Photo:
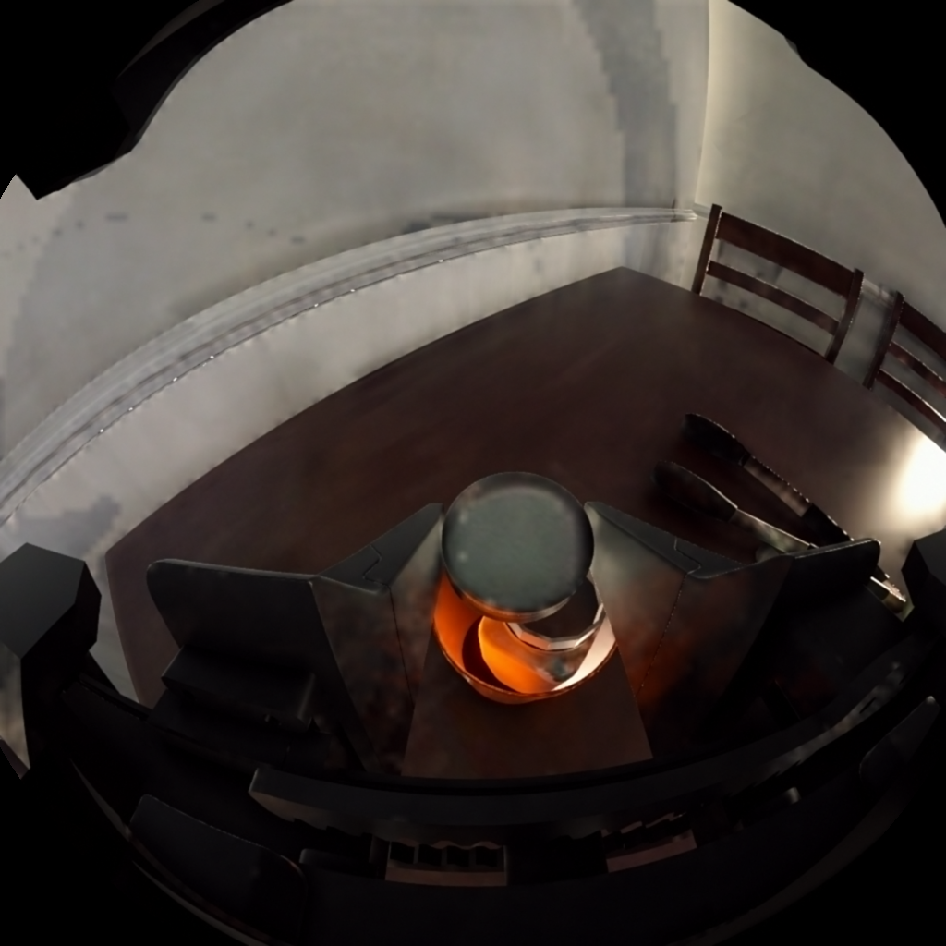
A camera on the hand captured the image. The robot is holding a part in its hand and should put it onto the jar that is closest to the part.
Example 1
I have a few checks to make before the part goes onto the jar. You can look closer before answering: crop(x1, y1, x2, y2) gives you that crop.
crop(330, 380, 700, 750)
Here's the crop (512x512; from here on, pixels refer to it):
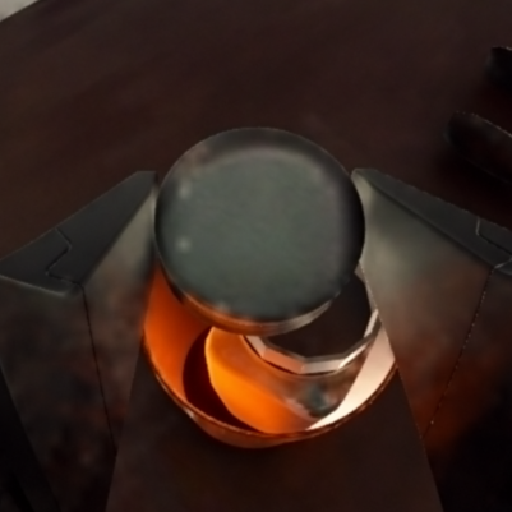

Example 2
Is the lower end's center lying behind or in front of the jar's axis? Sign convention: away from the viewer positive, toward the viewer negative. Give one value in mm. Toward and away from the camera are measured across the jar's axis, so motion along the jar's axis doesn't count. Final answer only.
+0.5

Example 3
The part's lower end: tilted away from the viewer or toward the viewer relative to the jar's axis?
away

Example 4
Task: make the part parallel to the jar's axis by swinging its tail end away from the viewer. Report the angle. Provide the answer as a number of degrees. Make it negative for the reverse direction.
+8

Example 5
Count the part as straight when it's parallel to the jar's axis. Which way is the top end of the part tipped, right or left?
It's tipped right.

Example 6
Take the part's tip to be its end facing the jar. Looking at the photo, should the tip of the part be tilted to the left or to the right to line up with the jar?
To the right.

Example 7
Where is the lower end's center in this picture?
(255,239)

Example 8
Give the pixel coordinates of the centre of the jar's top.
(314,292)

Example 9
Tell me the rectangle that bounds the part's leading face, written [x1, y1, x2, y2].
[156, 155, 351, 337]

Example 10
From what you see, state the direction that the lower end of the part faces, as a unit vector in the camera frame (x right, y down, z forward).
[0.00, 0.56, 0.83]

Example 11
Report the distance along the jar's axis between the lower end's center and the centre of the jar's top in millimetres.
16.1 mm

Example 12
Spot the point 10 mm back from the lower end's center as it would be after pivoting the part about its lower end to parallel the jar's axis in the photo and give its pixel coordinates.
(259,214)

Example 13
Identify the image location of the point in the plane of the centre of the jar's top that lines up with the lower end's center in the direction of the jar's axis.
(250,273)
